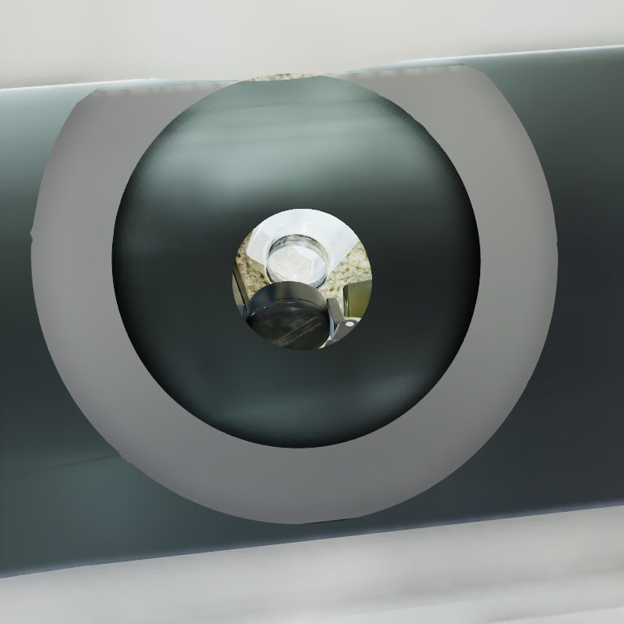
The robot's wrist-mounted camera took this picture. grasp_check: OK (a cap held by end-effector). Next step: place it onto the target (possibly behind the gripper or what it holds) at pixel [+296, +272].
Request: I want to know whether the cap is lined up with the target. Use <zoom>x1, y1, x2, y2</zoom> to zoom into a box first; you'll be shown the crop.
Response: <zoom>220, 220, 370, 370</zoom>
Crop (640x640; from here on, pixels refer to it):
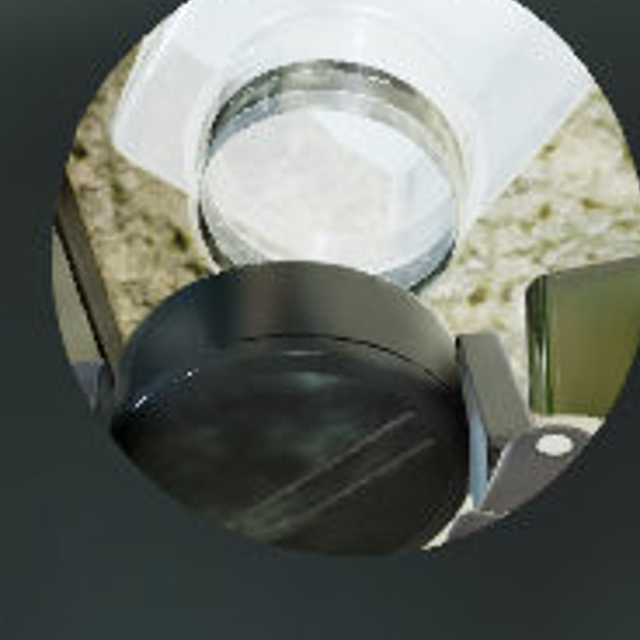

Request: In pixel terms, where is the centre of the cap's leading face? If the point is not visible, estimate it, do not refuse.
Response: [291, 390]

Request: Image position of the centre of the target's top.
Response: [327, 223]

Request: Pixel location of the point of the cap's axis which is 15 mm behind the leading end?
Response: [293, 461]

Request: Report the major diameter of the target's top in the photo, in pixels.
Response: 281 px

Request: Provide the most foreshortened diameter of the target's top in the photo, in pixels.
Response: 223 px

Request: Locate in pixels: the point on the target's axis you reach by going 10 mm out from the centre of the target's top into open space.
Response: [321, 259]

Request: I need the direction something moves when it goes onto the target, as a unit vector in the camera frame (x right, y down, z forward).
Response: [0.06, -0.71, 0.71]

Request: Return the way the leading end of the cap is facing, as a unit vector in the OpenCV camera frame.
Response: [-0.08, -0.72, 0.69]

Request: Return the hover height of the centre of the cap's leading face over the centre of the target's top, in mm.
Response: 34.6 mm

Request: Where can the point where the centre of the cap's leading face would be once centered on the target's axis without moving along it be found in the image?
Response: [306, 359]

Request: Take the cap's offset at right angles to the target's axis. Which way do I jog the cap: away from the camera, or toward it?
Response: toward
